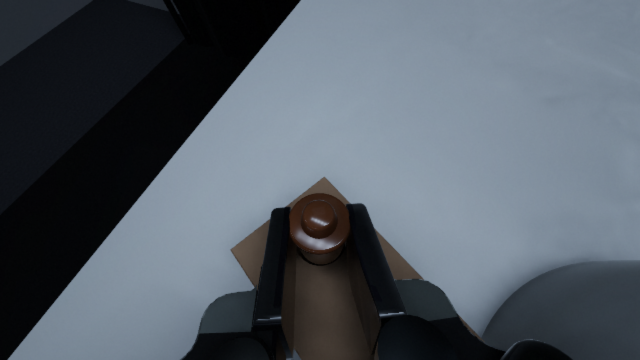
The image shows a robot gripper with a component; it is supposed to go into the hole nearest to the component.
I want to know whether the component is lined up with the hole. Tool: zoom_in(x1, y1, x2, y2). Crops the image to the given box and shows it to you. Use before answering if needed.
zoom_in(270, 190, 370, 290)
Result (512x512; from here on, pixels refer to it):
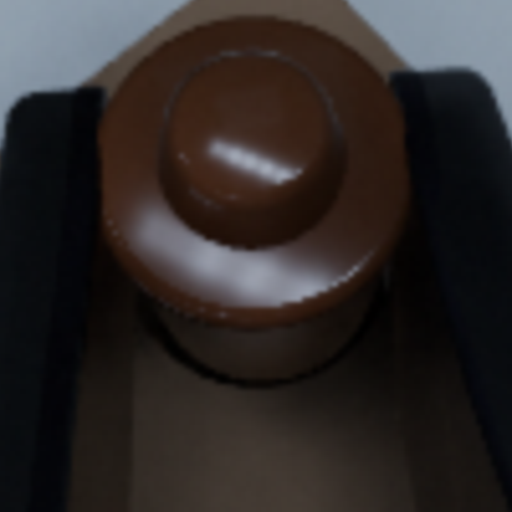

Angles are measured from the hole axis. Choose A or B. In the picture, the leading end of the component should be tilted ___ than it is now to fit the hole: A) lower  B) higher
B

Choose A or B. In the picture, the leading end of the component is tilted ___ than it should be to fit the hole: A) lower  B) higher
A

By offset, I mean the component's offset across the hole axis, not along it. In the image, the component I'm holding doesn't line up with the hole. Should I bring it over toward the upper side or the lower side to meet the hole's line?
upper
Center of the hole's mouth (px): (257, 246)
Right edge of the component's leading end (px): (374, 265)
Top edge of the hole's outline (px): (257, 117)
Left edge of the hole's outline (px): (123, 248)
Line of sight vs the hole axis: 13.3°

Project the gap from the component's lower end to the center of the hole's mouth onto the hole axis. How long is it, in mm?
Can't tell exactly from nearly end-on: probably 0 to 4 mm. A side view would settle it.
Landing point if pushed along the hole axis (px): (264, 271)
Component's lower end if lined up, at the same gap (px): (256, 241)
